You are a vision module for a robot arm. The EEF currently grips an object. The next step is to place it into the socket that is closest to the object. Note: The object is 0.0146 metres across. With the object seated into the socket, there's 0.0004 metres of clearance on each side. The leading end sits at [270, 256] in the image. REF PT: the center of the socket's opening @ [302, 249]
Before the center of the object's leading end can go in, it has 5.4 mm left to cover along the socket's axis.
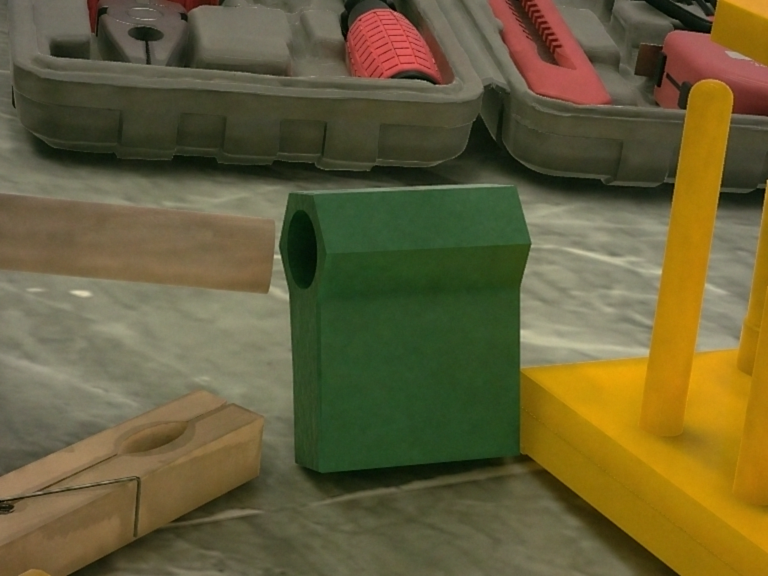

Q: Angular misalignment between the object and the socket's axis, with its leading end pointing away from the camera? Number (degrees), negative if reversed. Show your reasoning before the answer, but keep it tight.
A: If it were straight, the object would be seen about 69° from end-on
It's seen about 86° from end-on
Its back end leans 86 - 69 = 17° away from the camera, so its leading end points towards the camera
=> -17
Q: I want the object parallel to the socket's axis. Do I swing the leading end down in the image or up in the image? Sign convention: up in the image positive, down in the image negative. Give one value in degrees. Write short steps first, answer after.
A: Leading end at [270, 256]
30 mm back along its center line: [115, 242]
If it were straight, that would be at [122, 264]
The difference has a component of 22.3 px up in the image
At about 5.27 px/mm, that's 22.3 / 5.27 = 4.2 mm
Its back end leans asin(4.2 / 30) = 8° that way, so its leading end points down in the image
=> 8
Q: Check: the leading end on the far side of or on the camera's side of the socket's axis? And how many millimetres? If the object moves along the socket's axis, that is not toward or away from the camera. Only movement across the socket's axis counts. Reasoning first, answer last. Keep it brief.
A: Leading end at [270, 256], socket at [302, 249]
Gap along the axis ≈ 5.4 mm
Pushed straight in, it lands at [297, 255]
Its miss has a component of 5.2 px away from the camera
Scale that way ≈ 1.92 px/mm
Offset = 5.2 / 1.92 = 2.7 mm
=> 2.7 mm to the far side
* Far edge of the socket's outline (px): [287, 250]
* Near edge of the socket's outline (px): [317, 248]
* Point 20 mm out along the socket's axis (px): [204, 254]
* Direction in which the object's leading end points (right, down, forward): [0.99, 0.09, 0.12]
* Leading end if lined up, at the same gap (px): [275, 251]
